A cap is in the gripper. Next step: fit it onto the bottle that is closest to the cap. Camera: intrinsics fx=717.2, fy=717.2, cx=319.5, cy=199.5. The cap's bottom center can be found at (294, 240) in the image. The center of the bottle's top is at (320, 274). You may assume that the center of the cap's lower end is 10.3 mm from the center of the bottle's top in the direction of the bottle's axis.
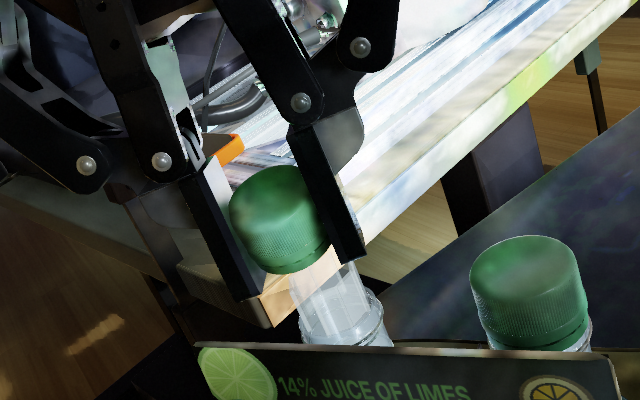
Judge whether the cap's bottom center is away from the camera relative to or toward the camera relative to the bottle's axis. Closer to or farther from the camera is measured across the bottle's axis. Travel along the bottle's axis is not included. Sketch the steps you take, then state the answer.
Bottom at (294, 240), bottle at (320, 274)
Gap along the axis ≈ 10.3 mm
Pushed straight on, it lands at (306, 268)
Its miss has a component of 10.6 px away from the camera
Scale that way ≈ 1.85 px/mm
Offset = 10.6 / 1.85 = 5.7 mm
So: away

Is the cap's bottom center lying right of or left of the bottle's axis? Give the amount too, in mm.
left, 3.0 mm

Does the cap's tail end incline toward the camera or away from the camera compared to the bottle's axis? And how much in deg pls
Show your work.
Bottom at (294, 240)
10 mm back along its center line: (280, 216)
If it were straight, that would be at (281, 211)
The difference has a component of 3.6 px toward the camera
At about 1.63 px/mm, that's 3.6 / 1.63 = 2.2 mm
Its tail end leans asin(2.2 / 10) = 13° that way, so its bottom points away from the camera
So: toward, 13 deg

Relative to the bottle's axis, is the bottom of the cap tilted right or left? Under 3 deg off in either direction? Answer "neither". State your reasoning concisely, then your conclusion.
Bottom at (294, 240)
10 mm back along its center line: (280, 216)
If it were straight, that would be at (281, 211)
The difference has a component of 2.8 px left
At about 3.63 px/mm, that's 2.8 / 3.63 = 0.8 mm
Its tail end leans asin(0.8 / 10) = 5° that way, so its bottom points right
So: right

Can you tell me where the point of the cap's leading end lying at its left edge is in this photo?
(254, 260)

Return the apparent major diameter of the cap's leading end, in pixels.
88 px

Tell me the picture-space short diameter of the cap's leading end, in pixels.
58 px
